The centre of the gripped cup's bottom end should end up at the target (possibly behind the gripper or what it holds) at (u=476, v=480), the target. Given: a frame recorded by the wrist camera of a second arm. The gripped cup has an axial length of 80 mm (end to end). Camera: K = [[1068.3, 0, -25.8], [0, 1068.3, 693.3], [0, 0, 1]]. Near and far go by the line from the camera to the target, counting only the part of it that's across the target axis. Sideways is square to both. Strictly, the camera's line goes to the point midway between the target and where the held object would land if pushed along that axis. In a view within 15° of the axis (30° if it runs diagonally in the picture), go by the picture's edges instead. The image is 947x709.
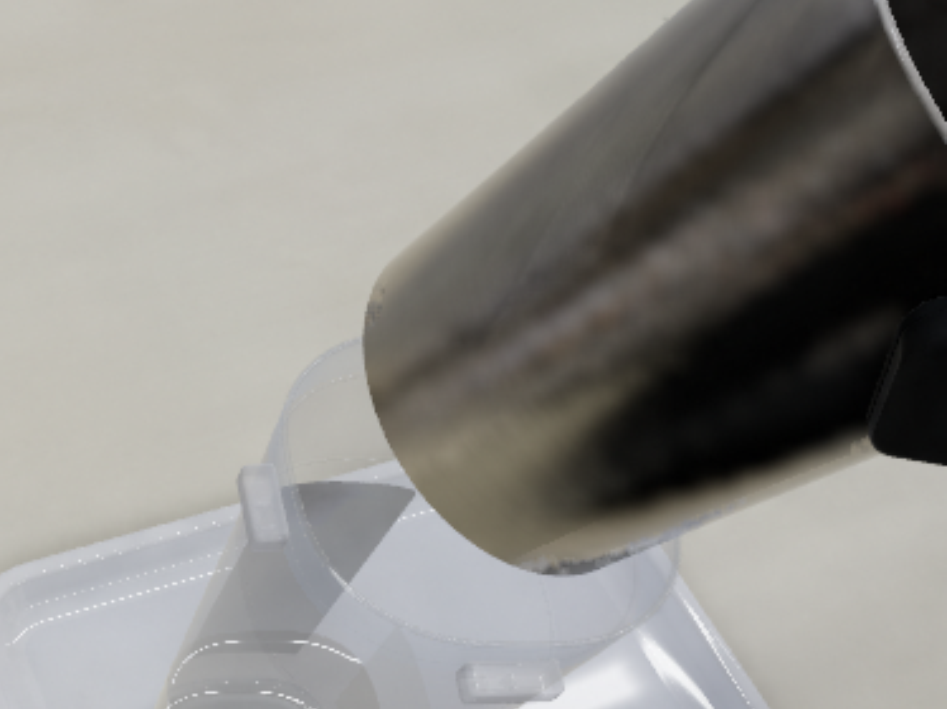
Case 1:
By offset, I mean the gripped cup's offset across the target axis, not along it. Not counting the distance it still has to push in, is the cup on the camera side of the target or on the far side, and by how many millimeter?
On the far side, 3.5 mm.
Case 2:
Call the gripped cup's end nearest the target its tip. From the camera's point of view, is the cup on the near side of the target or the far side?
The far side.
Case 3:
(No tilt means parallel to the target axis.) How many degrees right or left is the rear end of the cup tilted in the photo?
19° right.
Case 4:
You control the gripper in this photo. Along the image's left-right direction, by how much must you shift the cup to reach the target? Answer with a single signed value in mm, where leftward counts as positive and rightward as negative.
-3.5 mm
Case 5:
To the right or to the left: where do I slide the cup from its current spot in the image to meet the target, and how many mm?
To the right, 3.5 mm
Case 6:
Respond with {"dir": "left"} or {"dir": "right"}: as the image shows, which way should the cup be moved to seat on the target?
{"dir": "right"}
